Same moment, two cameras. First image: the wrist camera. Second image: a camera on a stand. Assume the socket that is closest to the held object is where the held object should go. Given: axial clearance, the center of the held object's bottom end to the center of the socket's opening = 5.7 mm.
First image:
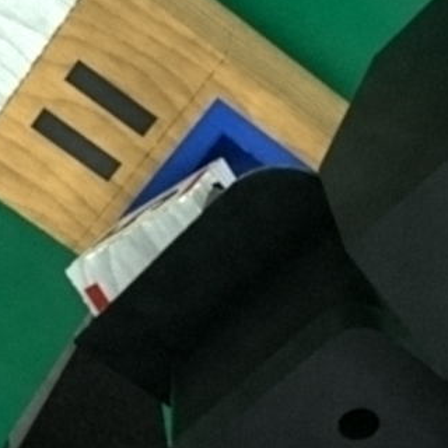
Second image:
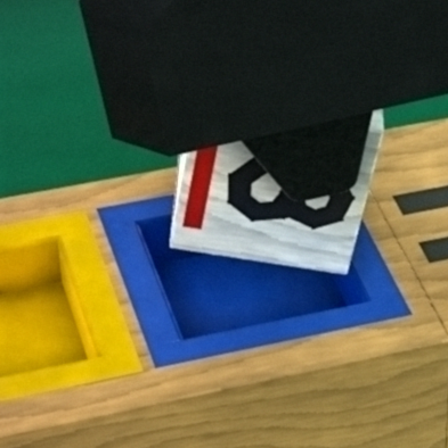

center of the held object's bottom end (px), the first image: [204, 245]
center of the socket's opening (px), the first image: [235, 225]
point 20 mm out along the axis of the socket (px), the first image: [230, 269]
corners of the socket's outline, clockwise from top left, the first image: [222, 132], [335, 216], [247, 310], [138, 233]
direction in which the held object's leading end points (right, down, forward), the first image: [0.21, -0.18, 0.96]
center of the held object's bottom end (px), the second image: [260, 209]
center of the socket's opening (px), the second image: [250, 260]
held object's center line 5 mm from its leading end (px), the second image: [265, 186]
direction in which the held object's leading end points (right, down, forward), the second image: [-0.23, 0.76, 0.60]
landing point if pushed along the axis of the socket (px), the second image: [261, 235]
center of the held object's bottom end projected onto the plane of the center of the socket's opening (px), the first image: [206, 234]
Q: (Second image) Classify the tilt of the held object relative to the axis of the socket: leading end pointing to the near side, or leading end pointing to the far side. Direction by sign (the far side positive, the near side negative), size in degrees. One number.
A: -1
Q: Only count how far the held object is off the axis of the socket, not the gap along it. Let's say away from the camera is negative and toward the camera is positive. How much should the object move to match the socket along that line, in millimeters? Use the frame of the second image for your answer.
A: +6.8 mm
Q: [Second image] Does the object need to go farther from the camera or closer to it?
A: Closer to the camera, by 6.8 mm.
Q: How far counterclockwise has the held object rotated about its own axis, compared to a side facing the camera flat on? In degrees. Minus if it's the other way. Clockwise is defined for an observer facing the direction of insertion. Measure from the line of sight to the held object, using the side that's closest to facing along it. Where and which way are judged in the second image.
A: 6
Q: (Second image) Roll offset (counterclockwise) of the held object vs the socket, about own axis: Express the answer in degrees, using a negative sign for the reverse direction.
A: -18
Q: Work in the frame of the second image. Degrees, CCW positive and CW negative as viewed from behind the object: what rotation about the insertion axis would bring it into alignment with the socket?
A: 18°
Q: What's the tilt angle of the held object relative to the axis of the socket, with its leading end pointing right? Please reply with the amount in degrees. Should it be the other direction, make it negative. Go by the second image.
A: -11
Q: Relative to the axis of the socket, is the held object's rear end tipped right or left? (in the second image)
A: right
